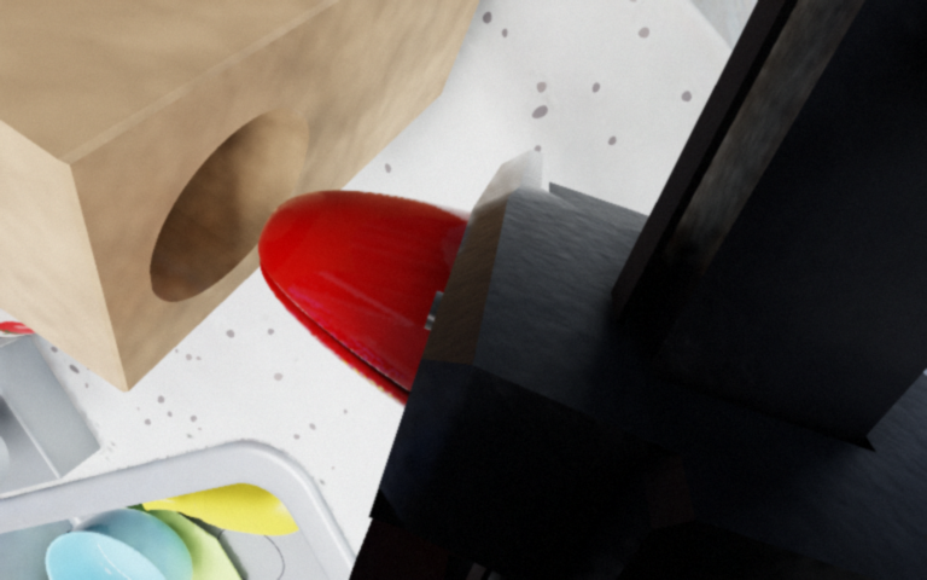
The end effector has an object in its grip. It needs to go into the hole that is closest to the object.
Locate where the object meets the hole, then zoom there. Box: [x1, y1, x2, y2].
[0, 20, 420, 440]
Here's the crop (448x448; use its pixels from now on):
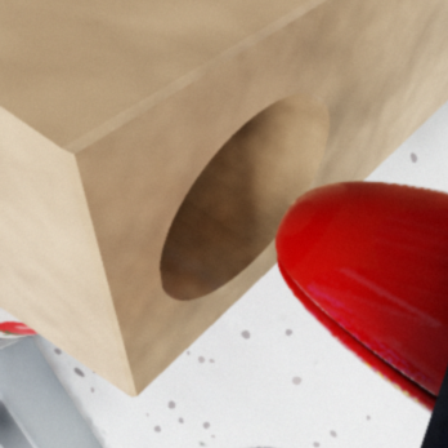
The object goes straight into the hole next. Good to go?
Not yet. Tilt the object's tail end 9° toward the bottom of the picture and 6° further from the camera, pivoting on its leading end. Then guide it straight in.
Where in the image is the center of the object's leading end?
(289, 223)
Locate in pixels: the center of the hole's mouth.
(253, 200)
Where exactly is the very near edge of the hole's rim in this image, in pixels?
(205, 166)
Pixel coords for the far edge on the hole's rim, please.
(286, 222)
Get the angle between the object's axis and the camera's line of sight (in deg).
66
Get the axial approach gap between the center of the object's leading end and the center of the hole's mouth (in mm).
5.5
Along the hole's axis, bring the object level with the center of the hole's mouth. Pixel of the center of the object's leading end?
(253, 198)
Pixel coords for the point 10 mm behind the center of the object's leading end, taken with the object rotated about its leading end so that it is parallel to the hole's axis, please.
(355, 268)
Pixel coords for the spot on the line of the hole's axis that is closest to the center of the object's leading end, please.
(289, 224)
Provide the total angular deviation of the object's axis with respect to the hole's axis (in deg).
11
